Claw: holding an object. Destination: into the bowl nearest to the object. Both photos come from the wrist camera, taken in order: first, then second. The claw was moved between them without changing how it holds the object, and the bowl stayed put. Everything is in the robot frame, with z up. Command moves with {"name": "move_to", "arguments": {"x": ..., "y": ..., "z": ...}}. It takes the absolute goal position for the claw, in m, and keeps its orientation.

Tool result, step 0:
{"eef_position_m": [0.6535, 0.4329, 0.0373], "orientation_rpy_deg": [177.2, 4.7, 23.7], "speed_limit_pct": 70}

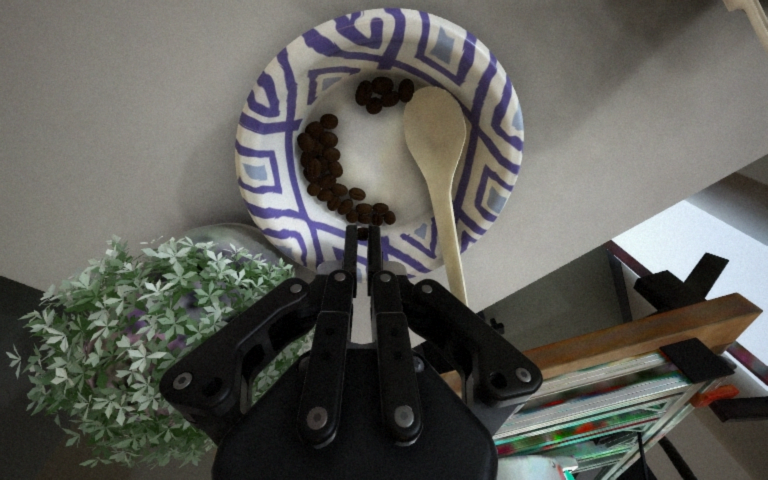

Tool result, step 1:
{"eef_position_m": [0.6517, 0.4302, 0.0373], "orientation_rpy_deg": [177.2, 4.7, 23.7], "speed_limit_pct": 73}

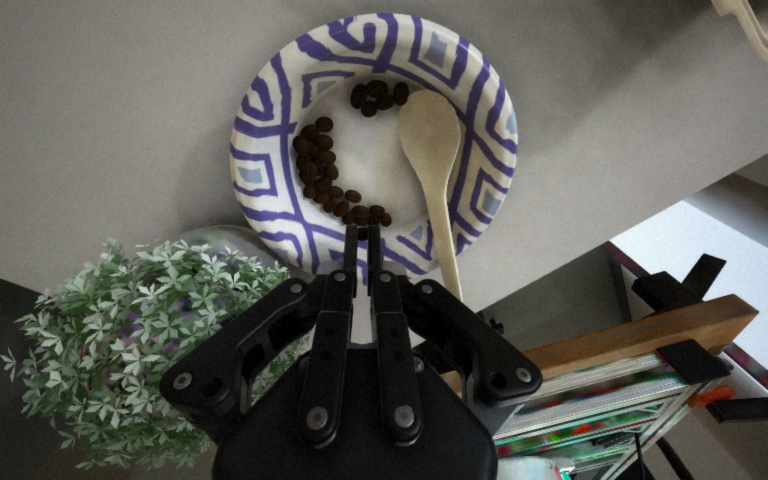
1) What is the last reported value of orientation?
[177.2, 4.7, 23.7]
